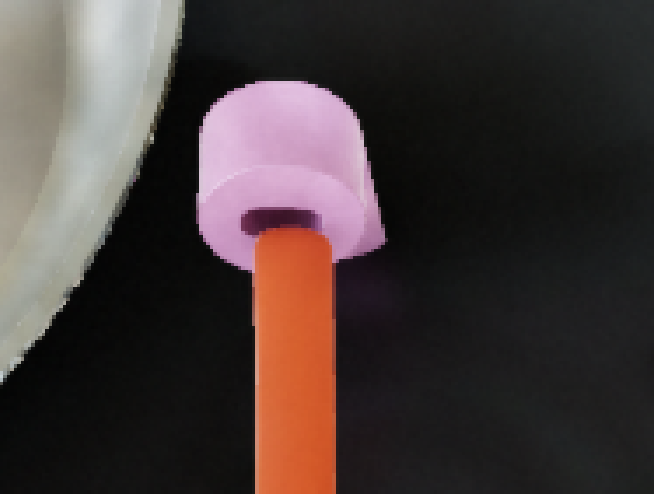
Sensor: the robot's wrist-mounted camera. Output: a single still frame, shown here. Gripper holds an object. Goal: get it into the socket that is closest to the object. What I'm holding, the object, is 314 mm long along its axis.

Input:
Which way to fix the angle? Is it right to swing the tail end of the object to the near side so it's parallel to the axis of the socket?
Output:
no

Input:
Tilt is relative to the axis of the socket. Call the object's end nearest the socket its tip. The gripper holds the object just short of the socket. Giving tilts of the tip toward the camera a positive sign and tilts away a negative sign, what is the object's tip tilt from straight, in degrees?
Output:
-5°

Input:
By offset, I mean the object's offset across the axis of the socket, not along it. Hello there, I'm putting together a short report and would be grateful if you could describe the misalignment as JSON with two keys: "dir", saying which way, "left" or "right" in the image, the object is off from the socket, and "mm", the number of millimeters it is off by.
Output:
{"dir": "right", "mm": 2.2}

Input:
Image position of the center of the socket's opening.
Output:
[282, 223]

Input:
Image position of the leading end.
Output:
[293, 233]

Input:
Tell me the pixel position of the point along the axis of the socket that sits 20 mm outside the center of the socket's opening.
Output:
[283, 299]

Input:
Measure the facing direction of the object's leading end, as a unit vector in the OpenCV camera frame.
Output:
[-0.03, -0.79, 0.61]

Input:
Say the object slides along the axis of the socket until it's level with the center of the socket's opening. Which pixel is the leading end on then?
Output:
[292, 223]
